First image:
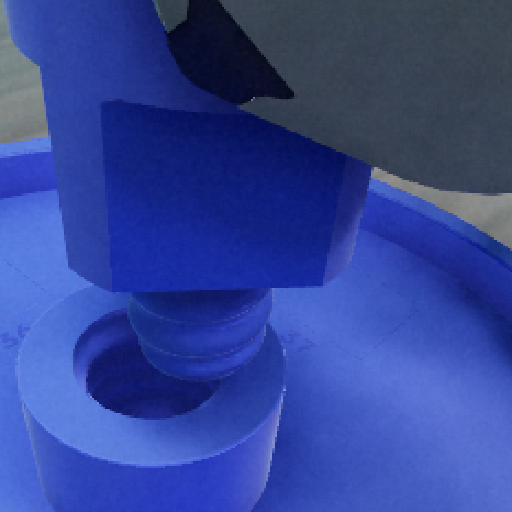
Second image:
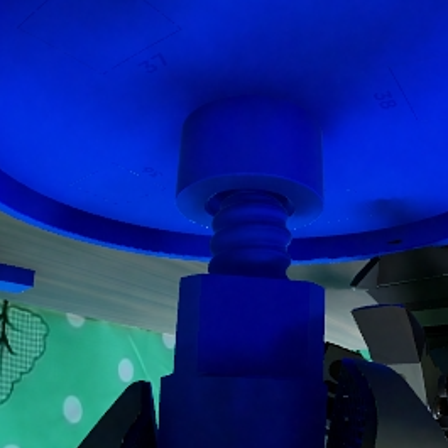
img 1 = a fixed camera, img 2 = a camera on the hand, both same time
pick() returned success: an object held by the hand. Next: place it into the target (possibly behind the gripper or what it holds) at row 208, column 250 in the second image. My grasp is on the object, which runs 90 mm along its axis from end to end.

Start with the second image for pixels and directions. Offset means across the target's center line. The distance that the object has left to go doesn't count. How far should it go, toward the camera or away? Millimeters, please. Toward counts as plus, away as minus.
-6.9 mm
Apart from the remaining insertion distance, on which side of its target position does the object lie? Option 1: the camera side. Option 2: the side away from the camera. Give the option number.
1
